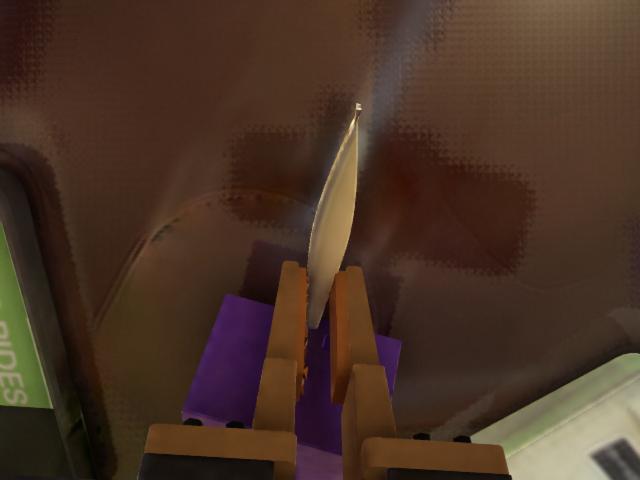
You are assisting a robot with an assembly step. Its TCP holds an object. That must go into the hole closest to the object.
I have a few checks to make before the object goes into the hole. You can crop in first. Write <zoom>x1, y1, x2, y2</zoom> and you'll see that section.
<zoom>270, 250, 450, 430</zoom>
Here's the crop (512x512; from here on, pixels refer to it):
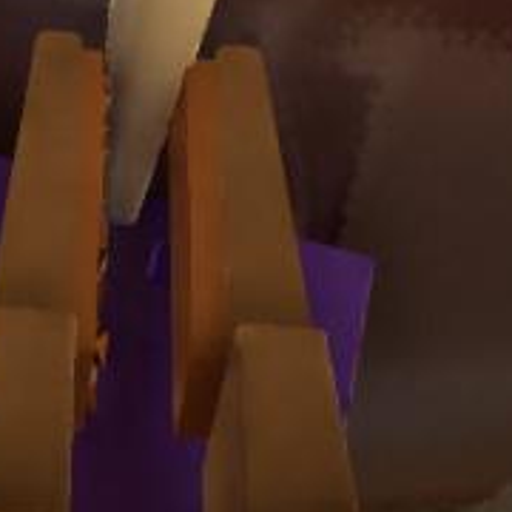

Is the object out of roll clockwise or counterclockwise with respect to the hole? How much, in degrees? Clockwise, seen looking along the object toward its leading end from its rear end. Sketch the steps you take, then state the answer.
Across its leading end, its midline runs from (89, 214) to (136, 220)
Matched to the hole, that would run from (90, 211) to (135, 223)
So it's rolled about 9° counterclockwise
So: 9° counterclockwise

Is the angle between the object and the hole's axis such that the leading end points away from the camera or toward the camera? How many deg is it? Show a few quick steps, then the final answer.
If it were straight, the object would be seen about 29° from end-on
It's seen about 47° from end-on
Its rear end leans 47 - 29 = 18° away from the camera, so its leading end points toward the camera
So: 18° toward

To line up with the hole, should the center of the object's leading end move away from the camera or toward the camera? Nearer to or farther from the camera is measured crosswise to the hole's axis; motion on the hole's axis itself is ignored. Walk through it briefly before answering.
Leading end at (113, 217), hole at (196, 272)
Gap along the axis ≈ 3.1 mm
Pushed straight in, it lands at (109, 232)
Its miss has a component of 13.5 px away from the camera
Scale that way ≈ 8.79 px/mm
Offset = 13.5 / 8.79 = 1.5 mm
So: Toward

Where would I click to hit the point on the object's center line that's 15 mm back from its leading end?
(138, 105)

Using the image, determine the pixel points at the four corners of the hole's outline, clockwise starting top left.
(156, 239), (247, 263), (238, 306), (145, 281)

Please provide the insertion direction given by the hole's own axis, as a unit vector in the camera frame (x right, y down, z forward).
[-0.13, 0.58, 0.81]

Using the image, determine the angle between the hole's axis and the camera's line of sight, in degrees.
28

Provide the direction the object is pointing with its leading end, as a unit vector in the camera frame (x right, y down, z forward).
[-0.17, 0.80, 0.58]

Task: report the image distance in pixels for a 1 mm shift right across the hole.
9.9

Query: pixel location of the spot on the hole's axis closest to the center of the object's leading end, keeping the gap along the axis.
(201, 258)
